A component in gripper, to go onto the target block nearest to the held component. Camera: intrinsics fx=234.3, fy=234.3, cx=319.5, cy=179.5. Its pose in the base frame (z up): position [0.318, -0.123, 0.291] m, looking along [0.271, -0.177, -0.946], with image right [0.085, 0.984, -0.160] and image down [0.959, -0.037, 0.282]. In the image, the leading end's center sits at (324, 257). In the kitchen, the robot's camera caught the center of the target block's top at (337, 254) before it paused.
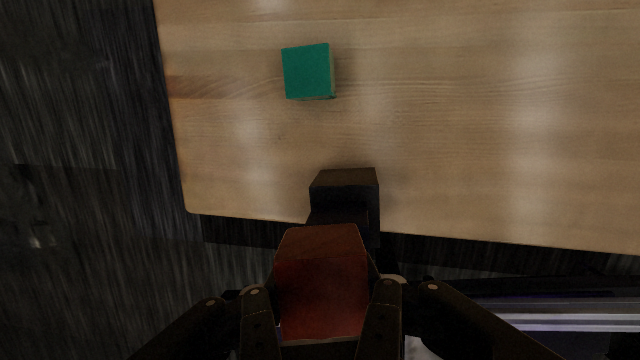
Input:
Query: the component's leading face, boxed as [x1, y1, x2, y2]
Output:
[287, 222, 359, 291]

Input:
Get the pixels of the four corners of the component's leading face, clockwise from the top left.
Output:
(287, 227), (355, 222), (359, 286), (294, 291)

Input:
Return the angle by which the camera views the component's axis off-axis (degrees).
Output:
26.9°

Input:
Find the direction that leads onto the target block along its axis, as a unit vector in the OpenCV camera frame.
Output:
[0.16, -0.28, 0.95]

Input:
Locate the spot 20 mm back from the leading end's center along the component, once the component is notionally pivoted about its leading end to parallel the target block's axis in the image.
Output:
(319, 275)

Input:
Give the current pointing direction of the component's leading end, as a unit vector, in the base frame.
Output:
[0.13, -0.15, -0.98]

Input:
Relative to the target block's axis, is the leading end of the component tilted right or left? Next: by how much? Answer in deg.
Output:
Left, 6.6°

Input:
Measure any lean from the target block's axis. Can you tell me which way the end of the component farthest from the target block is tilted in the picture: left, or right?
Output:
Right

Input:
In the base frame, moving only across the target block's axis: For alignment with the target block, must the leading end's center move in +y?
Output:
Yes

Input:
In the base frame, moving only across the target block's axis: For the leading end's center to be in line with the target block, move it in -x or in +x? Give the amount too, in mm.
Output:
+x, 3.7 mm

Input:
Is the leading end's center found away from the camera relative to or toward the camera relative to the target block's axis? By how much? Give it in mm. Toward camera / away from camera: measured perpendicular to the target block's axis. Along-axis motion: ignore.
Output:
Toward, 1.5 mm

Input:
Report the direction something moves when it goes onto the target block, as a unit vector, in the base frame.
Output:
[0.00, 0.00, -1.00]

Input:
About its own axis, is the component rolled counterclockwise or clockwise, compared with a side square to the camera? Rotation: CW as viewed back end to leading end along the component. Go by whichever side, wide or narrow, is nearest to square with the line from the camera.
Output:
Counterclockwise

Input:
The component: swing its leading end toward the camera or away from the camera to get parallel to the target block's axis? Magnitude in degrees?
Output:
Toward, 9.2°
